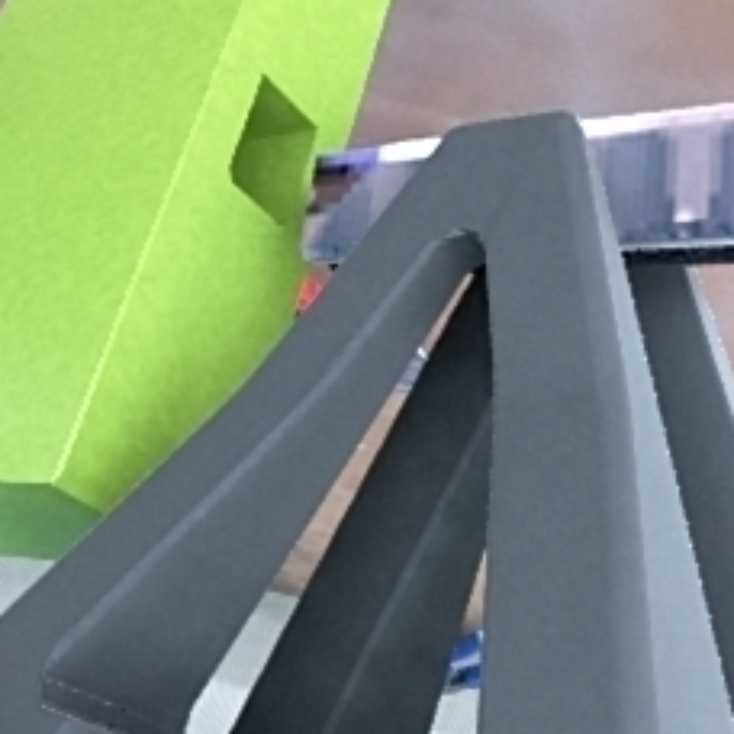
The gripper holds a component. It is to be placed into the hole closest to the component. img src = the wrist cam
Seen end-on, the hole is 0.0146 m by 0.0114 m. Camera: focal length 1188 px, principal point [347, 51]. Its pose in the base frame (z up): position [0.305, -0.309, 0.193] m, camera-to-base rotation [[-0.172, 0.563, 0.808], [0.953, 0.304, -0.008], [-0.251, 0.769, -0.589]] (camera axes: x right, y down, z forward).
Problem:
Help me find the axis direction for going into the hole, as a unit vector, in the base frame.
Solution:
[0.71, -0.71, 0.00]
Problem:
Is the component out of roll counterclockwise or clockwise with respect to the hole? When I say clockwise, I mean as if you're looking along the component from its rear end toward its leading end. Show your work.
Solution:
Across its leading end, its midline runs from [325, 269] to [341, 170]
Matched to the hole, that would run from [318, 265] to [347, 174]
So it's rolled about 12° counterclockwise
=> Counterclockwise
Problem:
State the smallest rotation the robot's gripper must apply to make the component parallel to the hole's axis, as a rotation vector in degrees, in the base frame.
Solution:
[-1, -1, 0]
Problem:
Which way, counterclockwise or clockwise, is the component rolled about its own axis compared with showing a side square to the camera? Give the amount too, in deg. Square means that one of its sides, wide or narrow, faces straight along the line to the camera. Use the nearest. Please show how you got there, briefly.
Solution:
Across its leading end, its midline runs from [325, 269] to [341, 170]
Square to the camera, that would run from [339, 271] to [328, 166]
So it's rolled about 24° clockwise
=> 24 deg clockwise
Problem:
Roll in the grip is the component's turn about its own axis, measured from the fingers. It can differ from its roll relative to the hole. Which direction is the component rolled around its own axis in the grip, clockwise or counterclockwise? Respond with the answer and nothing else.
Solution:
Counterclockwise
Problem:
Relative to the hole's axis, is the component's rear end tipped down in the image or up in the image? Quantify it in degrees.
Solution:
1 deg down
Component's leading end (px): [333, 218]
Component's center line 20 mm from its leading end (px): [487, 202]
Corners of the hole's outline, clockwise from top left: [263, 72], [318, 128], [285, 230], [225, 176]
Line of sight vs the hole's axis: 50 deg
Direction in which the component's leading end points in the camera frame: [-0.78, 0.17, 0.60]
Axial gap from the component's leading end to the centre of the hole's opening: 7.6 mm
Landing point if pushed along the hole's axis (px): [281, 225]
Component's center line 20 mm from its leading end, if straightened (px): [489, 198]
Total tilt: 2 deg
